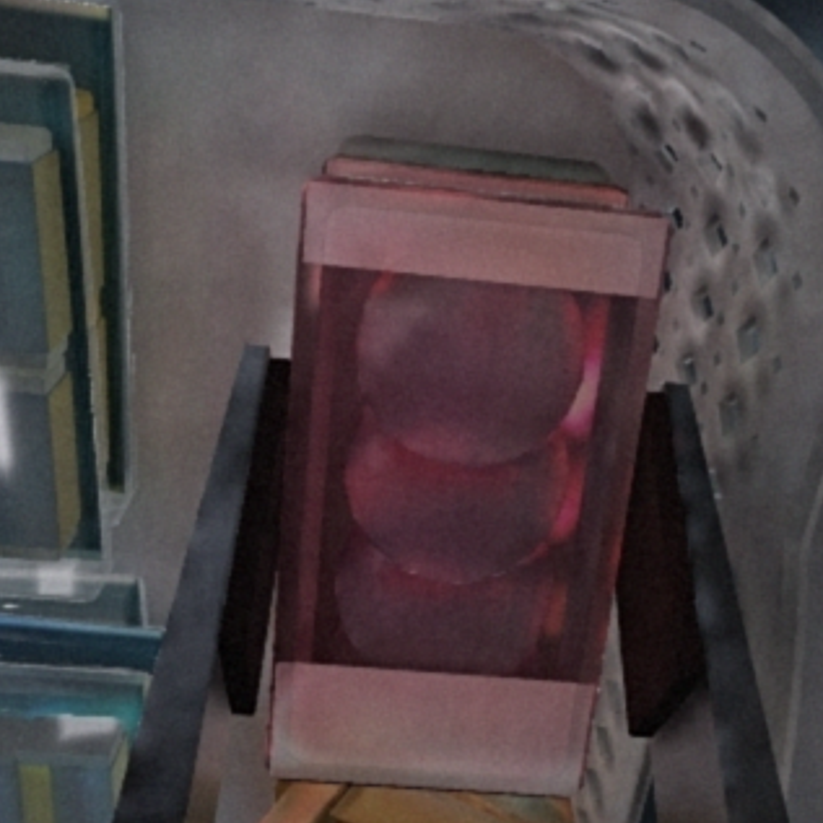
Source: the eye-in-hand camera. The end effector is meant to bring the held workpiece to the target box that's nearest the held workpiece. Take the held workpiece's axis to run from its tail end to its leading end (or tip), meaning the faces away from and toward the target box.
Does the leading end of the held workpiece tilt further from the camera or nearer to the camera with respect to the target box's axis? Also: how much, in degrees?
further, 11°
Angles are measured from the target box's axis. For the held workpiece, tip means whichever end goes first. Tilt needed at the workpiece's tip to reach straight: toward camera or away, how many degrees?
Toward, 11°
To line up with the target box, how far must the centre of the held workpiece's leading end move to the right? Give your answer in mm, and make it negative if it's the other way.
-0.4
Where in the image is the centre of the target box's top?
(448, 426)
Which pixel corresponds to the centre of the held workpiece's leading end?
(451, 465)
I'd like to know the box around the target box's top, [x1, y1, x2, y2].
[295, 151, 636, 638]
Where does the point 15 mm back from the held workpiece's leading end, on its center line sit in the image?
(453, 499)
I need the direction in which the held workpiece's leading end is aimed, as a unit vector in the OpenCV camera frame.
[-0.04, -0.25, 0.97]
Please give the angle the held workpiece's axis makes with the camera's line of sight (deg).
20°
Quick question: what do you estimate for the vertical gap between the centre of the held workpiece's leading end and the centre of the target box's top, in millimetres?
14.1 mm
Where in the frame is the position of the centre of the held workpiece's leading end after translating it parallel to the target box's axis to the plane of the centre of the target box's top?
(450, 425)
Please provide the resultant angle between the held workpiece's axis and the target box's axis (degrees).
11°
